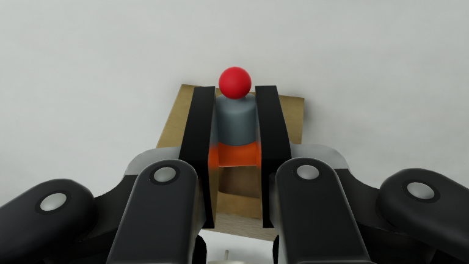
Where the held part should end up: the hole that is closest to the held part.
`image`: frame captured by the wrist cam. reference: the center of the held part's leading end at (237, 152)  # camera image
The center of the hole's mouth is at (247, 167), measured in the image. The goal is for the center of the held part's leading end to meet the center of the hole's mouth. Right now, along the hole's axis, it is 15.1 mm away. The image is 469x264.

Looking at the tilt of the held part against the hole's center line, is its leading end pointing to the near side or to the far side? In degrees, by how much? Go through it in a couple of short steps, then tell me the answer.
If it were straight, the held part would be seen about 34° from end-on
It's seen about 53° from end-on
Its back end leans 53 - 34 = 19° to the far side, so its leading end points to the near side
=> 19° to the near side
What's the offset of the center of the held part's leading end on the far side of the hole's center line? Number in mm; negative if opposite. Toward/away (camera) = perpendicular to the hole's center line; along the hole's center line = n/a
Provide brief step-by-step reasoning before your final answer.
Leading end at (237, 152), hole at (247, 167)
Gap along the axis ≈ 15.1 mm
Pushed straight in, it lands at (238, 174)
Its miss has a component of 6.9 px to the near side
Scale that way ≈ 2.24 px/mm
Offset = 6.9 / 2.24 = 3.1 mm
=> -3.1
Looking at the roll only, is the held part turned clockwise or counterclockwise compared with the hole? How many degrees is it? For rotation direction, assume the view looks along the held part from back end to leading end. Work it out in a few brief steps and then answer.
Across its leading end, its midline runs from (215, 153) to (259, 151)
Matched to the hole, that would run from (216, 150) to (259, 154)
So it's rolled about 12° counterclockwise
=> 12° counterclockwise
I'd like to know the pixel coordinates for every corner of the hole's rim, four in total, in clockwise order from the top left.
(225, 138), (279, 145), (272, 200), (212, 191)
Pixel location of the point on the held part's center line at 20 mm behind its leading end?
(235, 100)
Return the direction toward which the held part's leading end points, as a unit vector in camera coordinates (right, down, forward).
[0.04, 0.83, 0.55]
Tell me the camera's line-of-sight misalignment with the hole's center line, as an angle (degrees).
31
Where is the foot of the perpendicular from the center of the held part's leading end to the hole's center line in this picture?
(248, 145)
